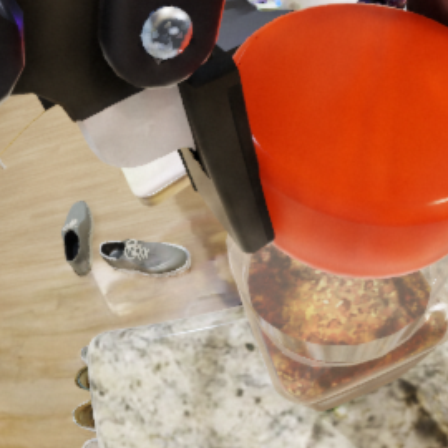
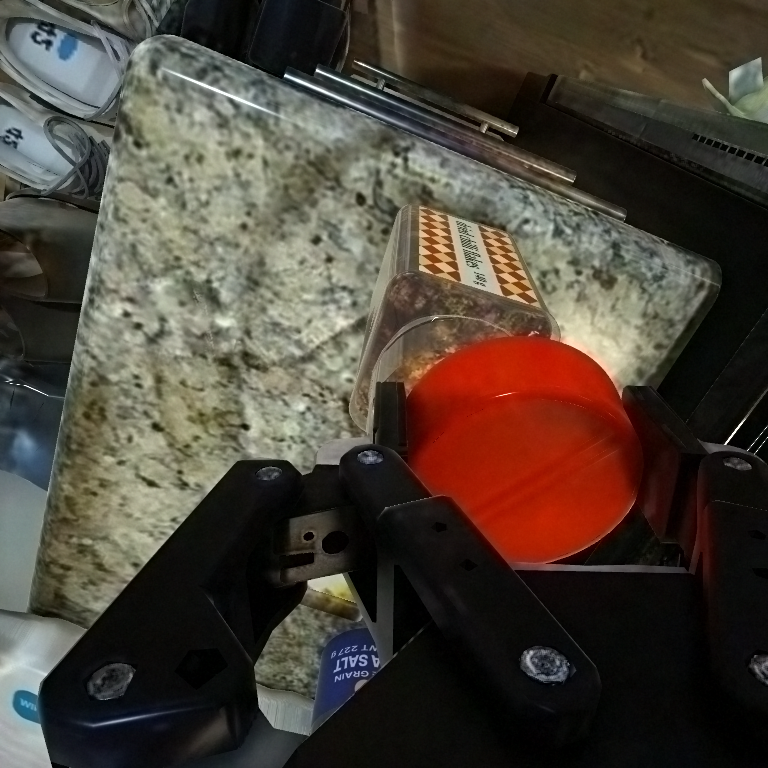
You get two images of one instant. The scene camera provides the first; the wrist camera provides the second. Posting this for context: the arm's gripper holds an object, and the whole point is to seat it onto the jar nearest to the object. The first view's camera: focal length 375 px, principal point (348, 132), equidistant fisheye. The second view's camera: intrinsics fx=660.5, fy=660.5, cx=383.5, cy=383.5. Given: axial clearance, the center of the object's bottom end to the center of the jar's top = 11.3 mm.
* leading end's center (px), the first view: (363, 153)
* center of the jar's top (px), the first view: (340, 232)
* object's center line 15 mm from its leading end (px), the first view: (375, 104)
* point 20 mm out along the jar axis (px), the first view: (342, 177)
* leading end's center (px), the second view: (508, 432)
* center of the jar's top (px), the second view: (456, 431)
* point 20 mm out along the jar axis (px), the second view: (461, 472)
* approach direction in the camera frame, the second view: [0.04, -0.46, 0.89]
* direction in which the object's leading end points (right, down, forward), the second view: [0.01, -0.54, 0.84]
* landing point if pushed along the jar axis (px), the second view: (503, 410)
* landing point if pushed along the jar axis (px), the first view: (360, 184)
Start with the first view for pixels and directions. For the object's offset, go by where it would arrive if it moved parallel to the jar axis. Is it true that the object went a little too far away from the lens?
Yes
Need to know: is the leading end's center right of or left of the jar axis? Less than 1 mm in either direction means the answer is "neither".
right
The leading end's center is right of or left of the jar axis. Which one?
right
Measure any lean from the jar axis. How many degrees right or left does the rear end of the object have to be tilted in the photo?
5.0° left.
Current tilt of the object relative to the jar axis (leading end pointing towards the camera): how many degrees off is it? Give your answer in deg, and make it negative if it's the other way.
-2.5
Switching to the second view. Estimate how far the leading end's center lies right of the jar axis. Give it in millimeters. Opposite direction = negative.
13
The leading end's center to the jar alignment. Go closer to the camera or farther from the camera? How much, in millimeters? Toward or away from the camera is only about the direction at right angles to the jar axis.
4 mm farther
